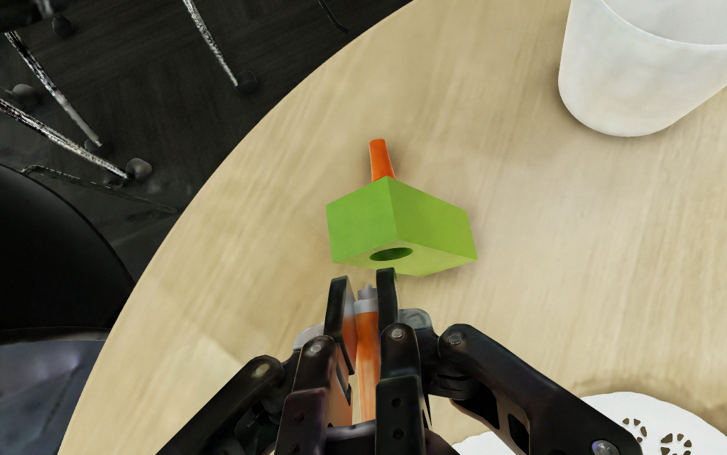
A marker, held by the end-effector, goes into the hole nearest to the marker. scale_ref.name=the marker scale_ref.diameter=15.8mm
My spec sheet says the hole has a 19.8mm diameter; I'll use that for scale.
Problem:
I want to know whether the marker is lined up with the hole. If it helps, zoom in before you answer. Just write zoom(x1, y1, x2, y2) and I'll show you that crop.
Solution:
zoom(250, 210, 430, 390)
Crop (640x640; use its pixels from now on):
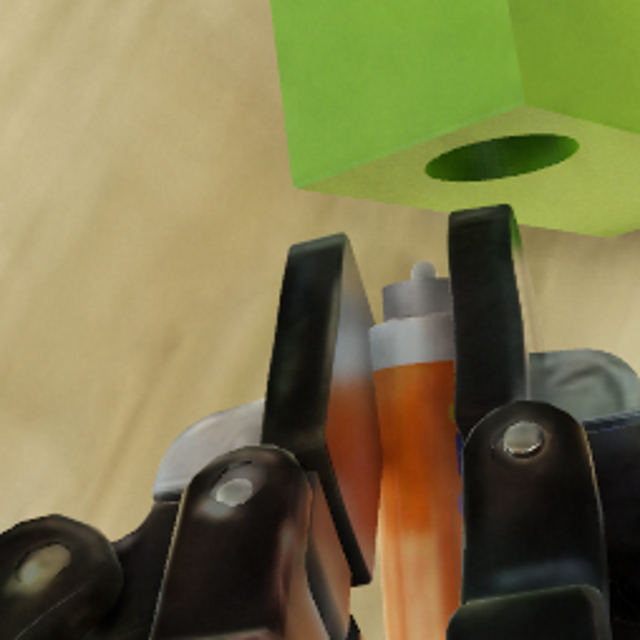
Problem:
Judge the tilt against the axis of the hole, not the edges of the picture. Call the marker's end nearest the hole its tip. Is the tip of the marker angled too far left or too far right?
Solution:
Too far right
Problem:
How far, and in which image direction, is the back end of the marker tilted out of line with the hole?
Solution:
4° to the left
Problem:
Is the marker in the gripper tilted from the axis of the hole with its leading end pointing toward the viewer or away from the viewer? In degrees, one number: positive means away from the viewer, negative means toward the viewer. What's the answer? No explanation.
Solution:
0
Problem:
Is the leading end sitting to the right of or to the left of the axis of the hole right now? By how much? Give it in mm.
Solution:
left, 11.8 mm
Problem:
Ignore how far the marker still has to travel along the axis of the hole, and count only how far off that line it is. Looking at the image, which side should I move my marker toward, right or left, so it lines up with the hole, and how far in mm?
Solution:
Right, 11.8 mm
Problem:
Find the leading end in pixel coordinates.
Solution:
(423, 261)
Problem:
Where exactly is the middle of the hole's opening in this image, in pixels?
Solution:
(501, 158)
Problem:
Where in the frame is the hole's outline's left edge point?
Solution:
(424, 171)
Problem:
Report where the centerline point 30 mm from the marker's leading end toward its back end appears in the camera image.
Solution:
(443, 511)
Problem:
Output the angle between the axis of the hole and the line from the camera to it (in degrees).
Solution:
75 degrees
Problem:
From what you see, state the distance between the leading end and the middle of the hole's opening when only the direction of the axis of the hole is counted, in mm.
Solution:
11.1 mm
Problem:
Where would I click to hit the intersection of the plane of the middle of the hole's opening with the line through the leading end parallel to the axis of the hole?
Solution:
(410, 175)
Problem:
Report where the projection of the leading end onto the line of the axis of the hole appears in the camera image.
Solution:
(516, 244)
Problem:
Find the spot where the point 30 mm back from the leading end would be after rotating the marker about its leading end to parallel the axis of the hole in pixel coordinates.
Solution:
(460, 509)
